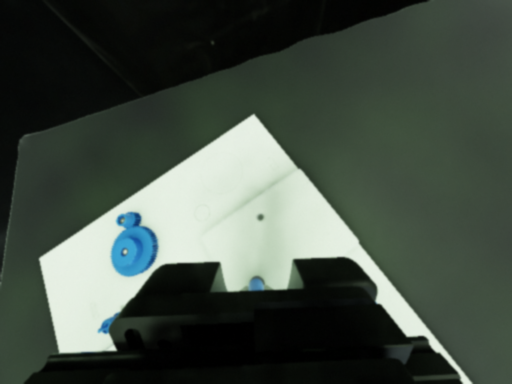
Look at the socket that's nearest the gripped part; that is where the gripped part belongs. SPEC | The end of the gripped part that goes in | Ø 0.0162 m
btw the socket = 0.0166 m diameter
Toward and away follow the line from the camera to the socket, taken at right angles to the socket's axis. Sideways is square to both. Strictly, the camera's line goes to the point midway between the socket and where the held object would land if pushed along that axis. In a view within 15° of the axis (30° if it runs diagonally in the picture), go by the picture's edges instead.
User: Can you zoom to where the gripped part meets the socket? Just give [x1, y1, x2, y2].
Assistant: [190, 250, 290, 350]
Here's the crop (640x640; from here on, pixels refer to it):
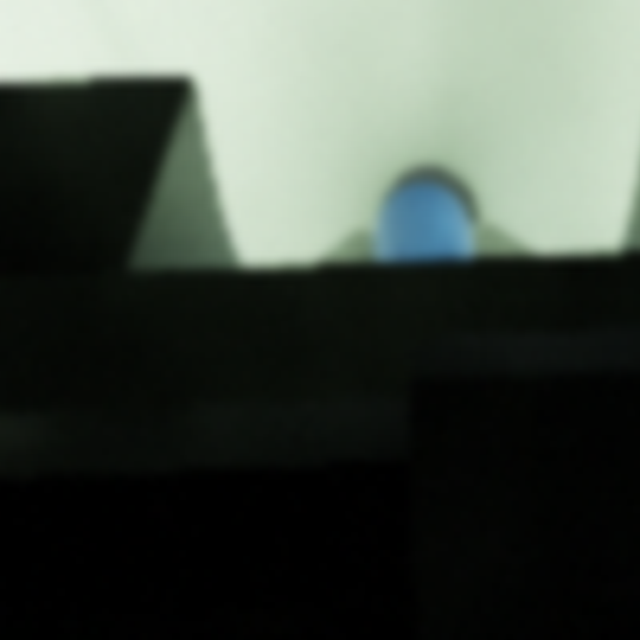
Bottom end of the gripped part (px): (422, 231)
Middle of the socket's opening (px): (429, 218)
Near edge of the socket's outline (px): (447, 169)
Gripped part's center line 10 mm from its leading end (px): (423, 255)
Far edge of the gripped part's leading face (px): (405, 282)
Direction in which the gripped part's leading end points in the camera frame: [-0.01, 0.22, 0.98]
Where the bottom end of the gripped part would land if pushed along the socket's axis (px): (426, 220)
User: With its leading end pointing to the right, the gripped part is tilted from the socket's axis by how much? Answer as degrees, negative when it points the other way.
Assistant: -7
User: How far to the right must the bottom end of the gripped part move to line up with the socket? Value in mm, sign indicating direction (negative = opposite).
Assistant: 0
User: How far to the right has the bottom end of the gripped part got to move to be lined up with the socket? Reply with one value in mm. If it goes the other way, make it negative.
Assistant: 0
